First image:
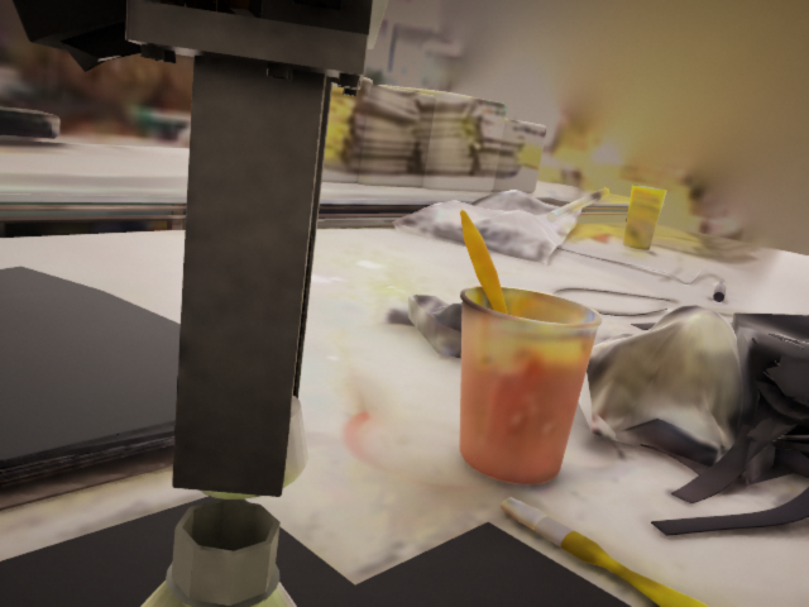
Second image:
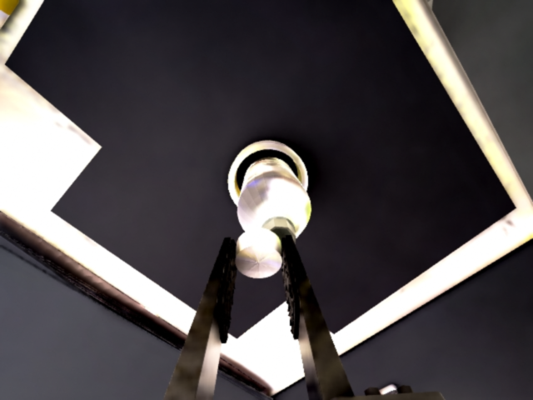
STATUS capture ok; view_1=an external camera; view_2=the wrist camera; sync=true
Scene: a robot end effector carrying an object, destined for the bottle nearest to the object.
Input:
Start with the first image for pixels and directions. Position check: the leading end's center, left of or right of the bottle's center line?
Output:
Right
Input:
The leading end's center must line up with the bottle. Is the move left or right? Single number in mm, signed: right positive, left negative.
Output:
-3.6
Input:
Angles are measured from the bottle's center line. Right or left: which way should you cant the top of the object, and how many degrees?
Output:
Right, 12 degrees
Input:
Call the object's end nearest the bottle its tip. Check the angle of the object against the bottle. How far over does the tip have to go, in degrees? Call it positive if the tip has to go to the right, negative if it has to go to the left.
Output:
-12°
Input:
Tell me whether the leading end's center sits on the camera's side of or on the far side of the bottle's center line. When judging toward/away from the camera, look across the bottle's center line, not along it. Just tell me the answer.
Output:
Far side
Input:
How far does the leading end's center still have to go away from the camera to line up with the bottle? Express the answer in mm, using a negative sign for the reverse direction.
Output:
-13.9
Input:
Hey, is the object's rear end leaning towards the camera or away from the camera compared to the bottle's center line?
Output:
Away
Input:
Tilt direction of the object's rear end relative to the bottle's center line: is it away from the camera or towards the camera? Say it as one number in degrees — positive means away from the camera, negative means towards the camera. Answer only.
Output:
2
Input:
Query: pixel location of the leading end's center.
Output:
(250, 472)
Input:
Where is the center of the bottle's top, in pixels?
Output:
(229, 525)
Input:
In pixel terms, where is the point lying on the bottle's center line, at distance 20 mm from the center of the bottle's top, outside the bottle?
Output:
(237, 445)
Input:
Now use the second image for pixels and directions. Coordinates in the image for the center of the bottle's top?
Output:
(279, 241)
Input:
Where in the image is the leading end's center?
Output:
(258, 243)
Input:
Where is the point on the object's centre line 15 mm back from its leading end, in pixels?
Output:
(258, 260)
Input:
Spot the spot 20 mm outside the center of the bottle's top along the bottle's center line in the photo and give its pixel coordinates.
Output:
(282, 258)
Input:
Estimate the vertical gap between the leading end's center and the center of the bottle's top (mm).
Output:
6.0 mm
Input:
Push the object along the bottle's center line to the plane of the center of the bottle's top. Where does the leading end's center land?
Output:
(258, 238)
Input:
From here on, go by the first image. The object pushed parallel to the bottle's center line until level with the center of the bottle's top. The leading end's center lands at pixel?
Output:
(248, 494)
